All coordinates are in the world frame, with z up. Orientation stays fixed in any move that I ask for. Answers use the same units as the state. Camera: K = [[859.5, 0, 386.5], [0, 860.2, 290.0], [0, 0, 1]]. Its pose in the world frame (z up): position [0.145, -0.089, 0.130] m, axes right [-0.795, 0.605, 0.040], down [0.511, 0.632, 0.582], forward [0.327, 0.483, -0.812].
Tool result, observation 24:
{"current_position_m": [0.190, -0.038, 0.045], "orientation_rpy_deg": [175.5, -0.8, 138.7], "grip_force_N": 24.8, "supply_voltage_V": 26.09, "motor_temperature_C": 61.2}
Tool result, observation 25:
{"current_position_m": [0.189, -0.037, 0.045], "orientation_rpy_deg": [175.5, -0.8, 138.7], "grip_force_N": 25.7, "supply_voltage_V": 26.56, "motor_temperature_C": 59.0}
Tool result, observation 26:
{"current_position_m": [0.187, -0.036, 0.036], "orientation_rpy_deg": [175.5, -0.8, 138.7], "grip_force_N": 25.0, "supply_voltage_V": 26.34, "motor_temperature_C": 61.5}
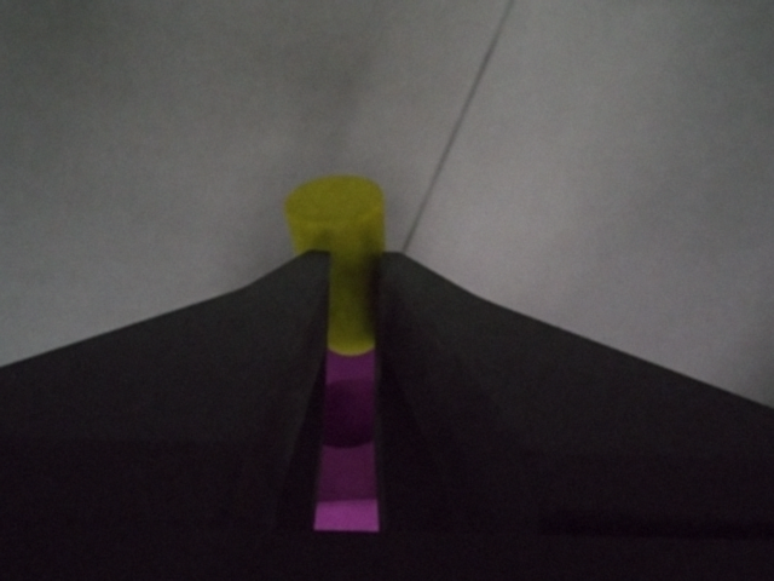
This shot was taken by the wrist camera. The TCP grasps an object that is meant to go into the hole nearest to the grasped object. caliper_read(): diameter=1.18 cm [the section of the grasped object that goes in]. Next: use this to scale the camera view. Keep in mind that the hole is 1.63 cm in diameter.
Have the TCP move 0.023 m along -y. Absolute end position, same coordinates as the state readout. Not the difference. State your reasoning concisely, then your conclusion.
Now at [0.187, -0.036, 0.036]
Move by [0.000, -0.023, 0.000]
x: 0.187 + 0.000 = 0.187
y: -0.036 - 0.023 = -0.059
z: 0.036 + 0.000 = 0.036
=> [0.187, -0.059, 0.036]

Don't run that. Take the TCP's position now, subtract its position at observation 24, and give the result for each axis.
[-0.003, 0.002, -0.009]

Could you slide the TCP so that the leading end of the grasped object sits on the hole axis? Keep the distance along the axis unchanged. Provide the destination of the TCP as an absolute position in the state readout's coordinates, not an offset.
[0.190, -0.038, 0.028]
